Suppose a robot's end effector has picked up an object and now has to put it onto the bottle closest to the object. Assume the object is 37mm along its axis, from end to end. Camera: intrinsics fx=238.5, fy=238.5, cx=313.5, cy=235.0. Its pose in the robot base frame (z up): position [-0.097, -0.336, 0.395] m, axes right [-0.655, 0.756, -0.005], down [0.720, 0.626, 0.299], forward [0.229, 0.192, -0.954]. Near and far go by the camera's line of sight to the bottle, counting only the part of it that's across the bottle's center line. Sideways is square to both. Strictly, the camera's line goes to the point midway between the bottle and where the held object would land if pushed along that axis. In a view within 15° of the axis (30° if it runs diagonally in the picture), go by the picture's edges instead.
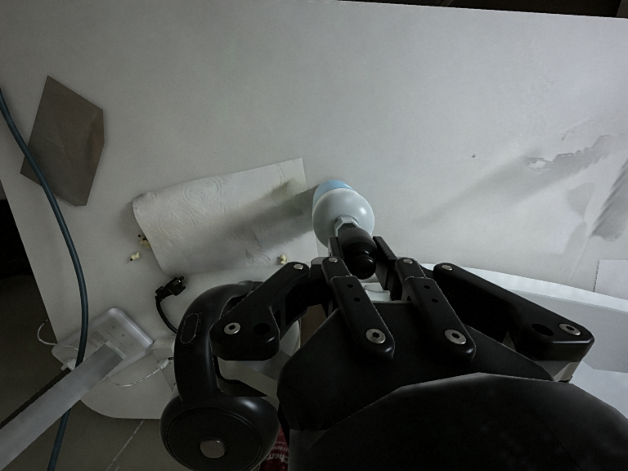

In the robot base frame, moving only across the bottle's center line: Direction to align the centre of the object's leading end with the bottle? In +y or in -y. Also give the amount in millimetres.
+y, 1.4 mm

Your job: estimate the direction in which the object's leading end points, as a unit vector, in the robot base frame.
[-0.06, -0.08, -1.00]

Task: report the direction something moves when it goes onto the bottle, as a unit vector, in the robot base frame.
[0.00, 0.00, -1.00]

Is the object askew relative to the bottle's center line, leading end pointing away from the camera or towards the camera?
towards

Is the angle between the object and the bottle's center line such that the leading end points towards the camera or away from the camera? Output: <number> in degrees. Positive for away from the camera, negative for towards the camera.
-5.4
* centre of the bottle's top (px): [348, 233]
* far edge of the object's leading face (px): [360, 259]
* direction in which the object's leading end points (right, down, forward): [-0.02, -0.39, 0.92]

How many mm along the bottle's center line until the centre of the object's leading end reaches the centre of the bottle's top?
Unclear from this far: roughly 25 to 47 mm. A closer look would settle it.
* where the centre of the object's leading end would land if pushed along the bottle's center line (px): [347, 231]
